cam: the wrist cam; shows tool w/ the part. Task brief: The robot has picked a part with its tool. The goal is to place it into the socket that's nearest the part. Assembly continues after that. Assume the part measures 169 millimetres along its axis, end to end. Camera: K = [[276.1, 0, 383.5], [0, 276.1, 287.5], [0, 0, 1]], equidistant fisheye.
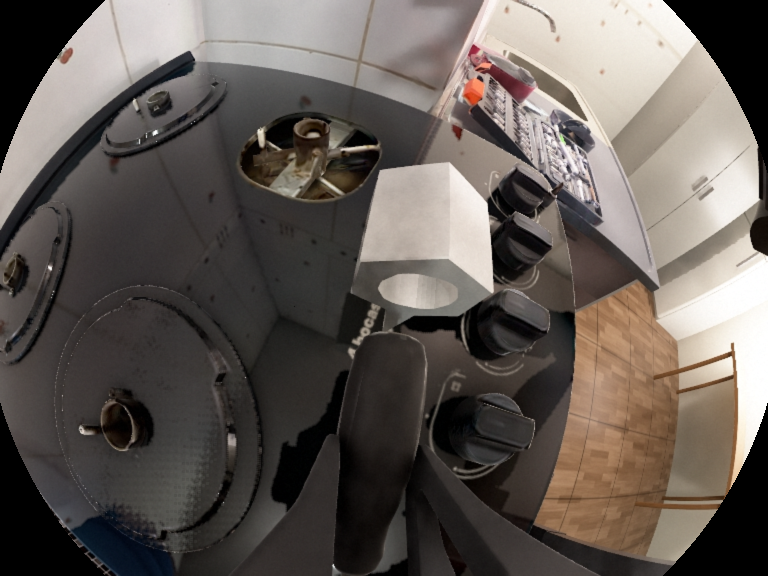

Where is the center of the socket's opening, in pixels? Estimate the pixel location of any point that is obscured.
(418, 293)
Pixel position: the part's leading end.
(394, 335)
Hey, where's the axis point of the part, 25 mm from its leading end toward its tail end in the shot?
(382, 409)
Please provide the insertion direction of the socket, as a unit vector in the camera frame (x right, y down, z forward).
[0.14, -0.90, 0.42]
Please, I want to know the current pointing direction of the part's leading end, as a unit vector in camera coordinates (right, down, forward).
[0.16, -0.93, 0.32]
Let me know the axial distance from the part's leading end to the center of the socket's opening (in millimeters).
16.3
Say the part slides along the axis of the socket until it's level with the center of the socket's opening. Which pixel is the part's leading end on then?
(400, 291)
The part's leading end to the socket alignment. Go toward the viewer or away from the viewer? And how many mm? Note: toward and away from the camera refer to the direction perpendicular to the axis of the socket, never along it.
0.2 mm away
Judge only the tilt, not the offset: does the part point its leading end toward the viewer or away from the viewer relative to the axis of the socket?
Toward
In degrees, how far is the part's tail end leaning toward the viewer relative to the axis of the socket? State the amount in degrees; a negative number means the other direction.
-6
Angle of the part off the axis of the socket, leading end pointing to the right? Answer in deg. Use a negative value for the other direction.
2
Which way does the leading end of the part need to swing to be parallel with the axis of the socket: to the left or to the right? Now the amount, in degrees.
2° left
